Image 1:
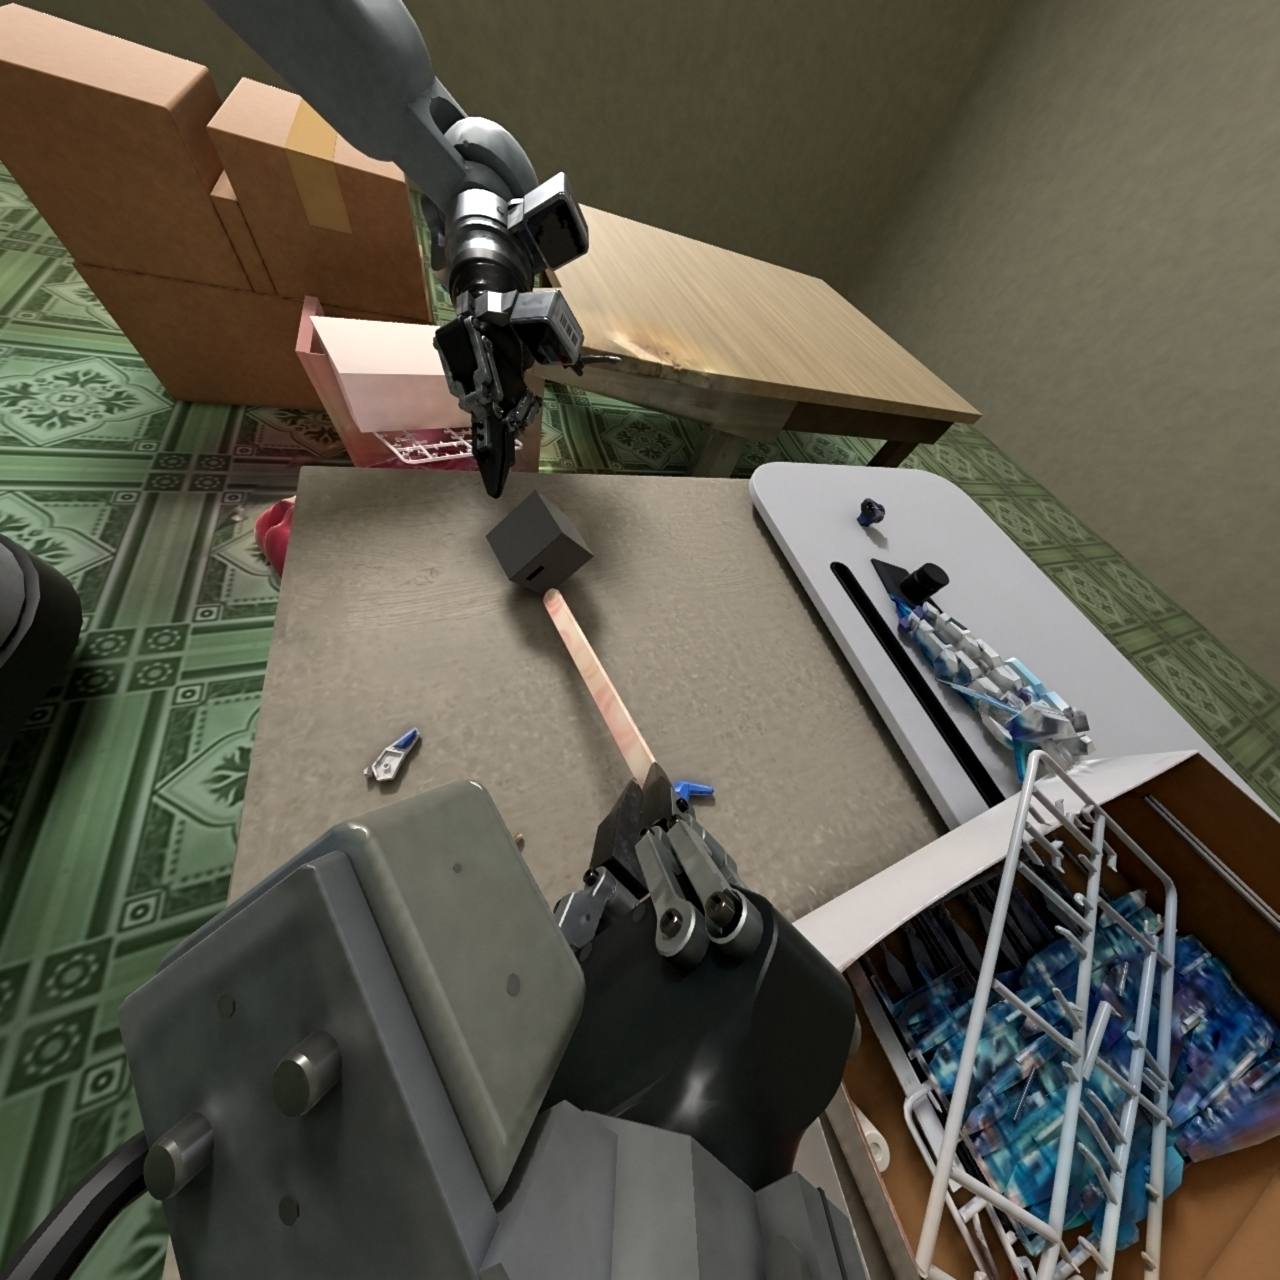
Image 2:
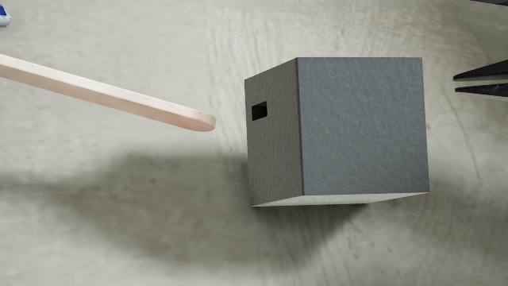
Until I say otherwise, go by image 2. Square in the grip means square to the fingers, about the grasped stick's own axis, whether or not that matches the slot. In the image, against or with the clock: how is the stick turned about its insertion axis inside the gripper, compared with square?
against the clock
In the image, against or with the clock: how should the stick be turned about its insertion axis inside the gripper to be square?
with the clock
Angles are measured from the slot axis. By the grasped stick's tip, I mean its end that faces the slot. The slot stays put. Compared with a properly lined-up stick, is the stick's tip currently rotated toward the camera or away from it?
The tip is rotated 3° away from the camera.
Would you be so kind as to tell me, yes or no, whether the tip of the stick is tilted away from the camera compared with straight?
Yes
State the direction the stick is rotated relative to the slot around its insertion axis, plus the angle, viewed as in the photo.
counterclockwise, 5°
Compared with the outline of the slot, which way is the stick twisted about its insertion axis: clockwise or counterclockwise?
It's twisted counterclockwise.
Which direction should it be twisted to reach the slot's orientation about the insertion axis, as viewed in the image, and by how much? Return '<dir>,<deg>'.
clockwise,5
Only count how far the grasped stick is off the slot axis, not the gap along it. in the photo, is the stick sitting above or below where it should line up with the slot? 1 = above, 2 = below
2
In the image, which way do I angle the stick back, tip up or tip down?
Tip up
